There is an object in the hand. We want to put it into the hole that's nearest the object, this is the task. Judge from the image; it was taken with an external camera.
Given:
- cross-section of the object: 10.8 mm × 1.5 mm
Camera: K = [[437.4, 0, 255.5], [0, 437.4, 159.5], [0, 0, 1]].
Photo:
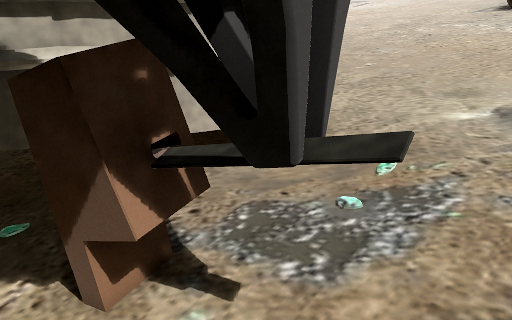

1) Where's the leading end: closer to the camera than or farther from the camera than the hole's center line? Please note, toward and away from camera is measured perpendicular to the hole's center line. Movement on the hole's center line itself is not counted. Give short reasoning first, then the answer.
Leading end at (160, 157), hole at (166, 144)
Gap along the axis ≈ 1.3 mm
Pushed straight in, it lands at (158, 158)
Its miss has a component of 10.5 px closer to the camera
Scale that way ≈ 2.18 px/mm
Offset = 10.5 / 2.18 = 4.8 mm
So: Closer

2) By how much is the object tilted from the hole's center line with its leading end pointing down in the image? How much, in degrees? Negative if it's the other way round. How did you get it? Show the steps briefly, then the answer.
Leading end at (160, 157)
50 mm back along its center line: (279, 152)
If it were straight, that would be at (282, 138)
The difference has a component of 13.0 px down in the image
At about 3.67 px/mm, that's 13.0 / 3.67 = 3.5 mm
Its tail end leans asin(3.5 / 50) = 4° that way, so its leading end points up in the image
So: -4

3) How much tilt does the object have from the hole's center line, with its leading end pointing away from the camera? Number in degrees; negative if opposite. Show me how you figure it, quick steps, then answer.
Leading end at (160, 157)
50 mm back along its center line: (279, 152)
If it were straight, that would be at (282, 138)
The difference has a component of 4.9 px closer to the camera
At about 1.99 px/mm, that's 4.9 / 1.99 = 2.5 mm
Its tail end leans asin(2.5 / 50) = 3° that way, so its leading end points farther from the camera
So: 3

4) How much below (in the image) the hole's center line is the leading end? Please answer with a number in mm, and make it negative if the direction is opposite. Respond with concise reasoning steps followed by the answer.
Leading end at (160, 157), hole at (166, 144)
Gap along the axis ≈ 1.3 mm
Pushed straight in, it lands at (158, 158)
Its miss has a component of 12.1 px down in the image
Scale that way ≈ 2.88 px/mm
Offset = 12.1 / 2.88 = 4.2 mm
So: 4.2

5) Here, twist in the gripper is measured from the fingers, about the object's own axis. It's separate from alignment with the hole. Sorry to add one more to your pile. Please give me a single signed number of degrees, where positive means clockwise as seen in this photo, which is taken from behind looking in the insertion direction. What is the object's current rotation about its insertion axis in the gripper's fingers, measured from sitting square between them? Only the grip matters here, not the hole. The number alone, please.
-13

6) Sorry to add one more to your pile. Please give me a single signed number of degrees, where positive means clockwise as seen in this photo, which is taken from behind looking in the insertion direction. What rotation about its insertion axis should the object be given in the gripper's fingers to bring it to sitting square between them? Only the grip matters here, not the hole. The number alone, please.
13

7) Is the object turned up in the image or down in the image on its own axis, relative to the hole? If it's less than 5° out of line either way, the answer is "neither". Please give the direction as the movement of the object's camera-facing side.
Down

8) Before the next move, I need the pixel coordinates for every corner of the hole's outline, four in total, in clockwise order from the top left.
(149, 145), (177, 130), (182, 143), (154, 159)

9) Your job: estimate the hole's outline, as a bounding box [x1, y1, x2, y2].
[149, 130, 182, 159]

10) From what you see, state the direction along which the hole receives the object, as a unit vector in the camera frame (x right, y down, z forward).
[-0.80, 0.10, 0.59]

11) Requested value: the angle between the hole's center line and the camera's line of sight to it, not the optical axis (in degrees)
43°
